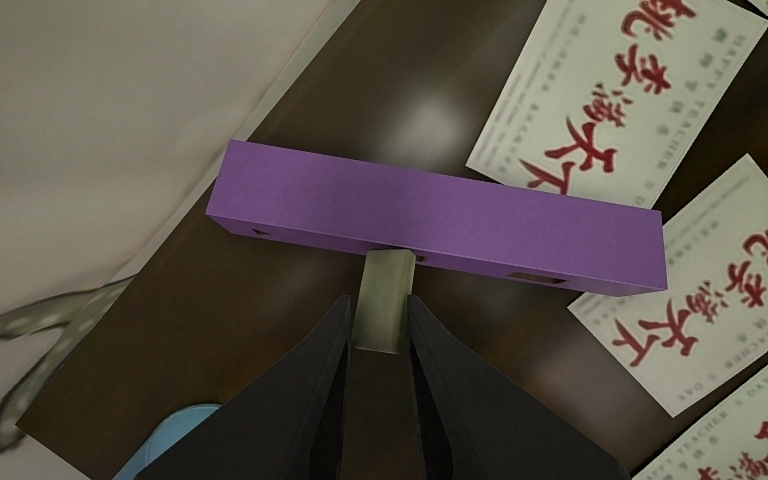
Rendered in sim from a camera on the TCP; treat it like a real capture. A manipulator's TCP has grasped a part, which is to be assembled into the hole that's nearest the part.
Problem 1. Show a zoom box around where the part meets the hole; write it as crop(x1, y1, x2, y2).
crop(290, 210, 490, 410)
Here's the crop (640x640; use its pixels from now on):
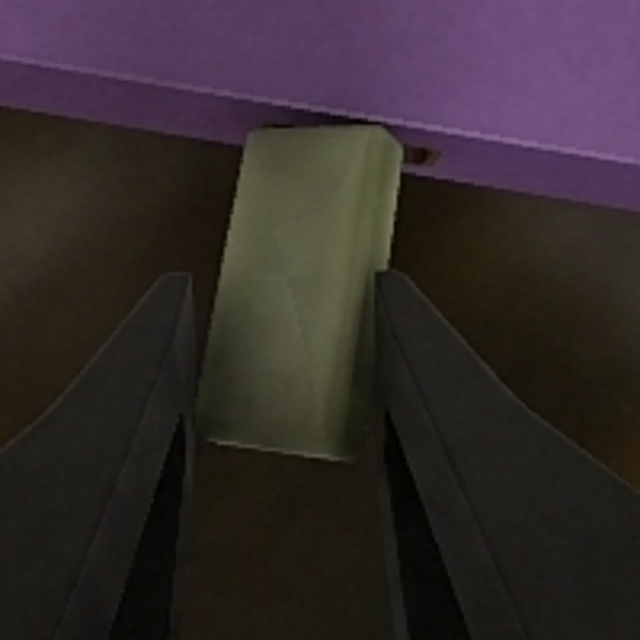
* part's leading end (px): (325, 134)
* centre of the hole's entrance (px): (349, 145)
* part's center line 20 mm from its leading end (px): (298, 300)
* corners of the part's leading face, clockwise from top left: (244, 125), (384, 120), (407, 144), (272, 147)
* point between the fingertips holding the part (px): (282, 314)
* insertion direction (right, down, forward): [0.16, -0.95, 0.28]
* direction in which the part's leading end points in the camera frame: [0.16, -0.91, 0.37]
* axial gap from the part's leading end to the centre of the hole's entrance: 1 mm
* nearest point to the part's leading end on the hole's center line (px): (347, 156)
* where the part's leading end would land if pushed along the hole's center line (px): (327, 123)
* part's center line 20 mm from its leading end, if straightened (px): (299, 303)
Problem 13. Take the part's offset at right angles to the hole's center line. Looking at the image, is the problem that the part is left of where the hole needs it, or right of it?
It's left of it.
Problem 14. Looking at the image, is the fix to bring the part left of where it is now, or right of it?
The fix is to bring it right.
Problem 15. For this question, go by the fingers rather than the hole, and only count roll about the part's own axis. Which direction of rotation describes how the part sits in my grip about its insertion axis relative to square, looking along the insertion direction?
Counterclockwise
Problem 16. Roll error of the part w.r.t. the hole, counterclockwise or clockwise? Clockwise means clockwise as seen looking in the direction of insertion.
counterclockwise
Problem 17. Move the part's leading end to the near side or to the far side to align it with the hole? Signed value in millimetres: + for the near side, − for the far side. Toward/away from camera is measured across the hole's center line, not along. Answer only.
-9
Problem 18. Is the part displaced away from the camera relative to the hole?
No
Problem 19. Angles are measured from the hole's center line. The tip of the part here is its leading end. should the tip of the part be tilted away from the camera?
no
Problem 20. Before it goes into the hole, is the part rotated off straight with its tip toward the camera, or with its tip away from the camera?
It's rotated with its tip away from the camera.
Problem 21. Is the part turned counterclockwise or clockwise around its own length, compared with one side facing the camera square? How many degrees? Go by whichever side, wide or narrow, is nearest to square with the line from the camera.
29° counterclockwise
